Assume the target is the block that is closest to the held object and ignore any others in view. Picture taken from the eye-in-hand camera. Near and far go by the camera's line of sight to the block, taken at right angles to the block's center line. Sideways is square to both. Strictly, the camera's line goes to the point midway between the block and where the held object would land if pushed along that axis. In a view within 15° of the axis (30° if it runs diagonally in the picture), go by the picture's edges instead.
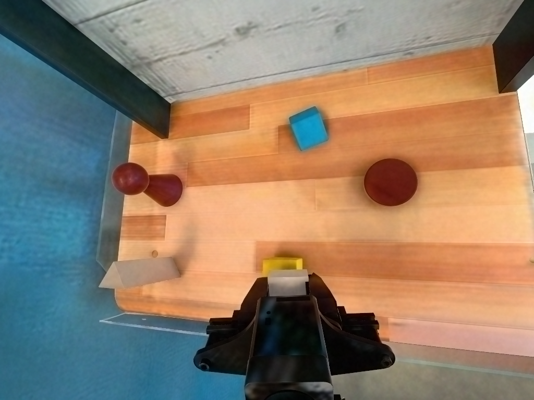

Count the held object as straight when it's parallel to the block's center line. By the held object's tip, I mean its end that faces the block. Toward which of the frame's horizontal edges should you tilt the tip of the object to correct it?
Toward the bottom edge

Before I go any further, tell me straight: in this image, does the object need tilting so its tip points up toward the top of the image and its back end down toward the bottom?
No
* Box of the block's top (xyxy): [261, 258, 297, 297]
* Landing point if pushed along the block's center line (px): (291, 285)

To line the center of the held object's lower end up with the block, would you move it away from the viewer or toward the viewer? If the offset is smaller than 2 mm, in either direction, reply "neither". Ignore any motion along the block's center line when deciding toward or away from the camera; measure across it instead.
Away

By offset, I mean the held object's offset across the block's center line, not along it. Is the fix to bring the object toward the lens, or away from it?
Away from the lens, 6 mm.
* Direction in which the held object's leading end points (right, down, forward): [0.07, -0.10, 0.99]
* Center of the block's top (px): (279, 277)

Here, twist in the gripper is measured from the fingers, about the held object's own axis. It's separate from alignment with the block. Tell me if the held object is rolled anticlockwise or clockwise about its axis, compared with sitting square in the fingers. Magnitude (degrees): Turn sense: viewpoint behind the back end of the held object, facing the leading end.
2 degrees clockwise
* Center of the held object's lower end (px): (288, 287)

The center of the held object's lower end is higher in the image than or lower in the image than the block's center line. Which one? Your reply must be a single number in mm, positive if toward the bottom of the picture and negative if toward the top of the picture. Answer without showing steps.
10
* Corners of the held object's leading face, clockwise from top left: (268, 269), (306, 269), (308, 305), (270, 305)
